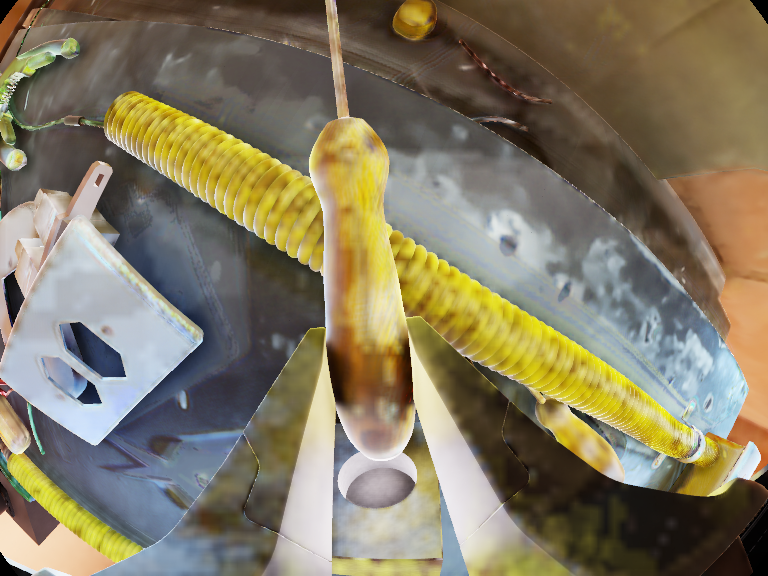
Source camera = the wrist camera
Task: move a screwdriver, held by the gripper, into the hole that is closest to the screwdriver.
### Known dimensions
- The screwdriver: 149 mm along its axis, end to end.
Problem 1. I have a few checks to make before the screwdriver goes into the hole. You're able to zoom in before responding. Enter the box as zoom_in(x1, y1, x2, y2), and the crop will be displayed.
zoom_in(190, 236, 530, 576)
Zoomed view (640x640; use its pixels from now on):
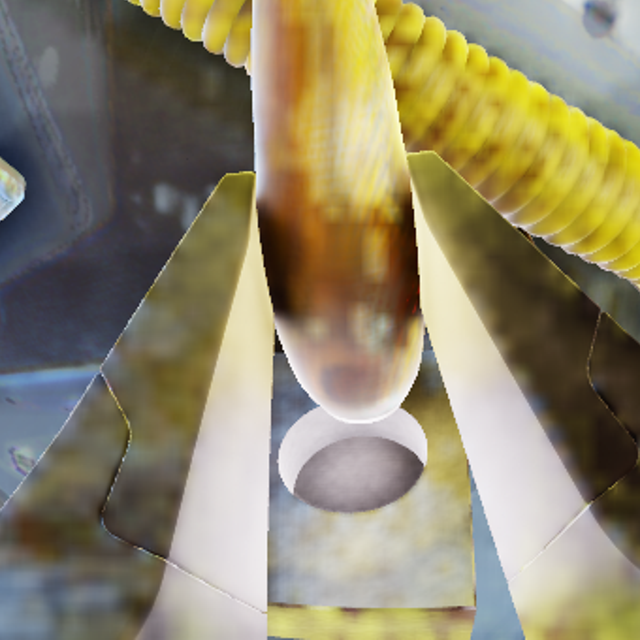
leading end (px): [366, 399]
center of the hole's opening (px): [352, 452]
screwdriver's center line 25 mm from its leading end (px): [346, 282]
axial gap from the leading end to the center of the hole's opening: 1.8 mm
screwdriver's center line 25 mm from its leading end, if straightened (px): [347, 292]
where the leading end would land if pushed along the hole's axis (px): [367, 405]
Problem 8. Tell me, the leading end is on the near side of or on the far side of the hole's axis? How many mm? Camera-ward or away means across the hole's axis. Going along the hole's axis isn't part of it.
8.6 mm to the far side
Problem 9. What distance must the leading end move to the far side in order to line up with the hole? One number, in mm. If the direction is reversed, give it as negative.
-8.6
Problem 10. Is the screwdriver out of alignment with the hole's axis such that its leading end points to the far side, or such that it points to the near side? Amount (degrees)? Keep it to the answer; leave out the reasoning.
5° to the near side
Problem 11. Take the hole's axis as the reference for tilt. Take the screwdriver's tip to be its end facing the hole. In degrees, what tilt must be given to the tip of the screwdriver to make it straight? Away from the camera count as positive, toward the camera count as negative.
+5°
